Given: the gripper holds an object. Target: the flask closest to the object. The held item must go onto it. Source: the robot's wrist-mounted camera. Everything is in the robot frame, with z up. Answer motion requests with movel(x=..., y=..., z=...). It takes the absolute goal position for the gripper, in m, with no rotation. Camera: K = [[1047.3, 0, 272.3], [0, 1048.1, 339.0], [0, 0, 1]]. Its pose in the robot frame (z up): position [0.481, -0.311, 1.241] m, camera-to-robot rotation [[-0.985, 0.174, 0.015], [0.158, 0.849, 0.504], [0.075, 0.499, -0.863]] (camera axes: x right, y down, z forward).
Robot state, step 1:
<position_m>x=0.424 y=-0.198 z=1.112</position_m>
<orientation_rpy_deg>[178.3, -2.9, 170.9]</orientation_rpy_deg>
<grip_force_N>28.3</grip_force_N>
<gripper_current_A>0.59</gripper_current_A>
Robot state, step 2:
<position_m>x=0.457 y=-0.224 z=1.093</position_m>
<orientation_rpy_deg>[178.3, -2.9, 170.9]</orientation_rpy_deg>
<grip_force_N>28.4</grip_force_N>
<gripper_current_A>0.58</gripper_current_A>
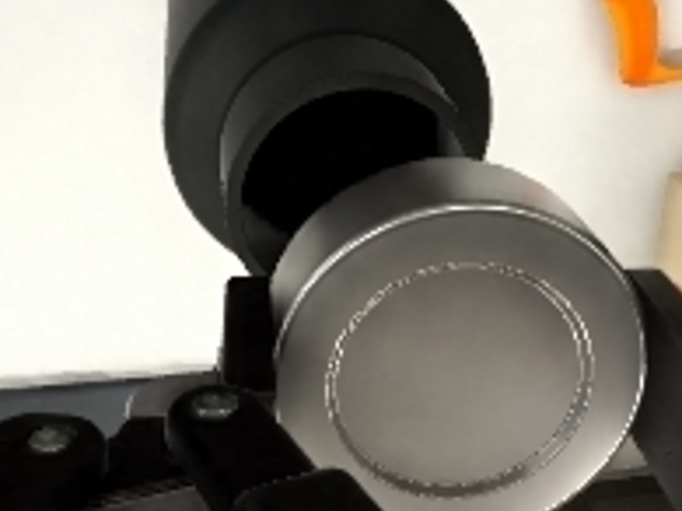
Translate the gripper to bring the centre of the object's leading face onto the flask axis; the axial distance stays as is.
movel(x=0.465, y=-0.235, z=1.093)
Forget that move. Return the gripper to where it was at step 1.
movel(x=0.424, y=-0.198, z=1.112)
